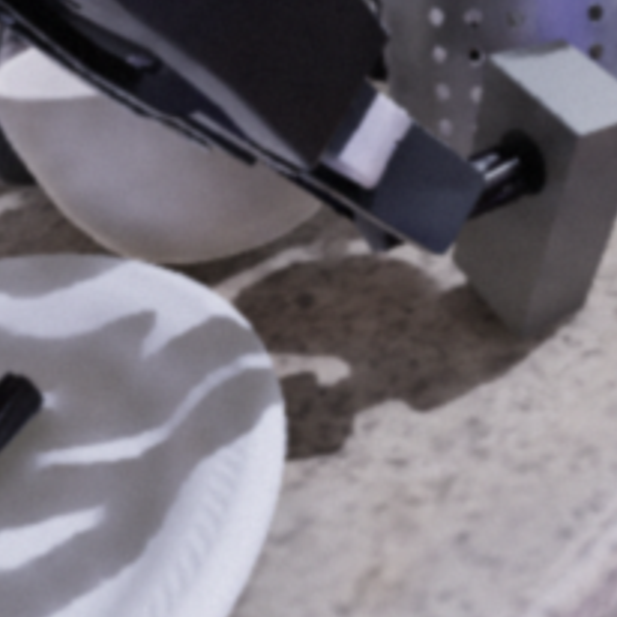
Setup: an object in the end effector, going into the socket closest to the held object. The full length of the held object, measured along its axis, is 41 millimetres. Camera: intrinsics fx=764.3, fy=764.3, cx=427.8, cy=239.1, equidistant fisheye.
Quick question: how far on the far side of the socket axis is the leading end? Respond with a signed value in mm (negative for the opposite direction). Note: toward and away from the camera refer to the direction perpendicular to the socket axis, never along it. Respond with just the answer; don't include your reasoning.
1.6
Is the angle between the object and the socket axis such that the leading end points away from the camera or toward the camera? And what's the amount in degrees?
0.1° toward
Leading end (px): [507, 173]
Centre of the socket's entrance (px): [522, 162]
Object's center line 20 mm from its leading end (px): [442, 196]
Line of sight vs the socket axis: 55.0°
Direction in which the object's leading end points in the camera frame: [0.84, -0.32, 0.44]
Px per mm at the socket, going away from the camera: 2.2
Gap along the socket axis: 4.3 mm
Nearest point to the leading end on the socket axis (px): [509, 167]
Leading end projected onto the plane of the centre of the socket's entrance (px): [520, 169]
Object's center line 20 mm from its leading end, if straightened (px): [442, 196]
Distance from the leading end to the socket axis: 2.2 mm
